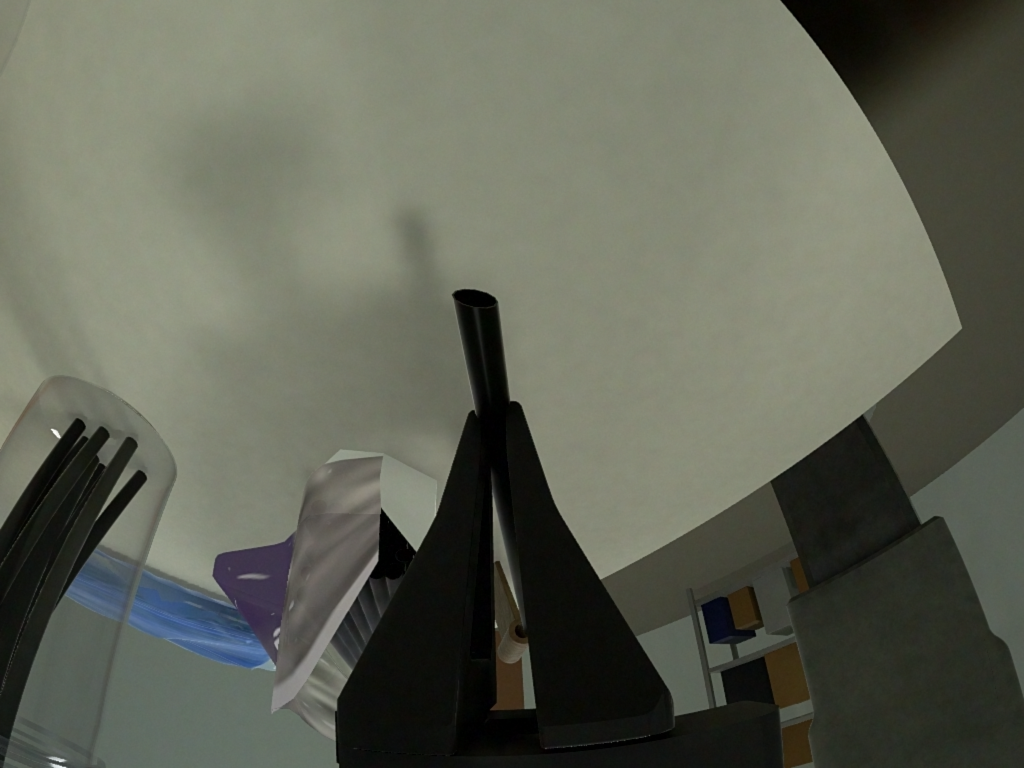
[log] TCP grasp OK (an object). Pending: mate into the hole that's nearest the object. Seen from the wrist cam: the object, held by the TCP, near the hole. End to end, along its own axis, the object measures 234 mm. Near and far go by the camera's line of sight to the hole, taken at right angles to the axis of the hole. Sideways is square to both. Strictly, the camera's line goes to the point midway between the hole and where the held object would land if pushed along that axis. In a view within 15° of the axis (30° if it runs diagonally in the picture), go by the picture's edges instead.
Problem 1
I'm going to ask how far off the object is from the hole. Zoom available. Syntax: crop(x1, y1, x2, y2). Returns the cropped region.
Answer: crop(470, 570, 570, 670)
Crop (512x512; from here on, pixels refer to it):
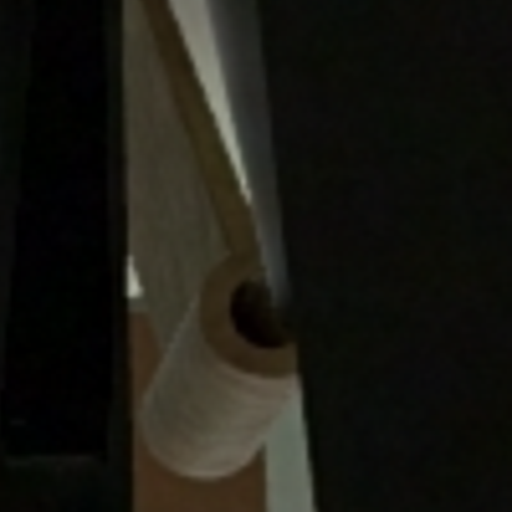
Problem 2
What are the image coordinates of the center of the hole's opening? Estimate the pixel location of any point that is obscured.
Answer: (271, 310)
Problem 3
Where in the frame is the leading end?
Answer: (312, 303)
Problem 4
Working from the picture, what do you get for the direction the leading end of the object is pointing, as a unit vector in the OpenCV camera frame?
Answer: [0.08, 0.70, 0.71]
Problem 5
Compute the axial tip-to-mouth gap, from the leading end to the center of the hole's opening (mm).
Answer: 8.0 mm
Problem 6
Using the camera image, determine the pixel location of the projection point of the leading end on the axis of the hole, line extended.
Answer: (282, 292)
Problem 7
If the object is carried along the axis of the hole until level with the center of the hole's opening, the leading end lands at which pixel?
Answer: (300, 320)
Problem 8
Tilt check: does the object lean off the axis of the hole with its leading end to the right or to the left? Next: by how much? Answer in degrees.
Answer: Unclear from this view: somewhere between 25.0° left and 29.0° right. A closer look or another angle would help.
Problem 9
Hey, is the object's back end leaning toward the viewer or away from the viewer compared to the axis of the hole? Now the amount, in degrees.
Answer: Hard to tell from this view: somewhere between 34.0° toward and 20.0° away. A closer look or another angle would help.
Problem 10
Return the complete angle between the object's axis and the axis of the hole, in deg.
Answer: 12.7°
